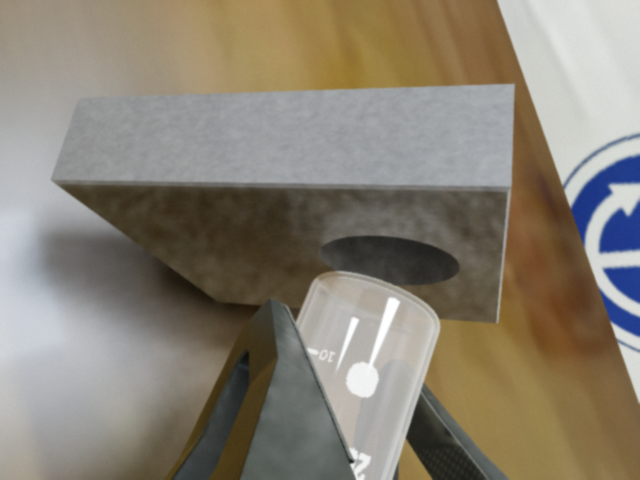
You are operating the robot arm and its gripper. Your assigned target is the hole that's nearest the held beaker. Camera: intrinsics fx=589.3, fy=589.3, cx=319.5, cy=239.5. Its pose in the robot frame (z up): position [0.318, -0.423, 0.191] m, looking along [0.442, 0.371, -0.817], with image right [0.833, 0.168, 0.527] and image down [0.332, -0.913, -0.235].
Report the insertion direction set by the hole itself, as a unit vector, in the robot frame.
[-0.03, 1.00, 0.00]
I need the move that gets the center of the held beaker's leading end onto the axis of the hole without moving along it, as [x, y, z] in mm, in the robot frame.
[-0.3, 0.0, 2.9]
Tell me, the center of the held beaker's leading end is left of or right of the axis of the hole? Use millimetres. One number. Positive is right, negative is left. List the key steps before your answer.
Leading end at (378,296), hole at (388,262)
Gap along the axis ≈ 7.8 mm
Pushed straight in, it lands at (382,265)
Its miss has a component of 5.8 px left
Scale that way ≈ 4.14 px/mm
Offset = 5.8 / 4.14 = 1.4 mm
Answer: -1.4
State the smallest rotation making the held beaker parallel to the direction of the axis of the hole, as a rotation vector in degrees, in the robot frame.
[-8, 0, 10]
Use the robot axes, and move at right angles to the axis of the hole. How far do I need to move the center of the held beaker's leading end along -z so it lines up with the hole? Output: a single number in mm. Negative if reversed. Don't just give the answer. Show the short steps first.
Move right ≈ 1.4 mm, along [0.81, 0.02, 0.59]
Move farther from the camera ≈ -2.5 mm, along [0.59, 0.02, -0.81]
z: 1.4 × 0.59 + -2.5 × -0.81 = 2.9 mm
Answer: -2.9
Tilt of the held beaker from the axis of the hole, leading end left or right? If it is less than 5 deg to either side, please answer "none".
right
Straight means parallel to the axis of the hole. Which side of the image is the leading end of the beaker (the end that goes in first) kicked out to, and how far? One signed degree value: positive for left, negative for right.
-13°
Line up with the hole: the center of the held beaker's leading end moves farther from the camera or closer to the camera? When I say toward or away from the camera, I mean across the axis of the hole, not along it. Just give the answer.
closer
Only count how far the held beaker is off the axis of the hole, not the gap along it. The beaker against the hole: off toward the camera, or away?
away
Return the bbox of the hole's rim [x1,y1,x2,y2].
[318, 235, 459, 285]
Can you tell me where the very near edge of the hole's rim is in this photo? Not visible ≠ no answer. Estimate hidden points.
(391,236)
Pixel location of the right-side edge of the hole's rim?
(459,271)
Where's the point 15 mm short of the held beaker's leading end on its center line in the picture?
(357,354)
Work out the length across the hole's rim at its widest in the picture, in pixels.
141
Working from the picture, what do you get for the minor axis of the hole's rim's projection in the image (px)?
47
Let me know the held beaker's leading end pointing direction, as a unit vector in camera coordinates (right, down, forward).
[0.36, -0.88, 0.32]
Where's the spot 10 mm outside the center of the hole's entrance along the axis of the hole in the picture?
(383,302)
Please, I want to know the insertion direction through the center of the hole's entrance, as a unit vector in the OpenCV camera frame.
[0.14, -0.92, 0.36]
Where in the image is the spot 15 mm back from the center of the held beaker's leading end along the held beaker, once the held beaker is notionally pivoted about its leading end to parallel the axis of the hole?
(371,358)
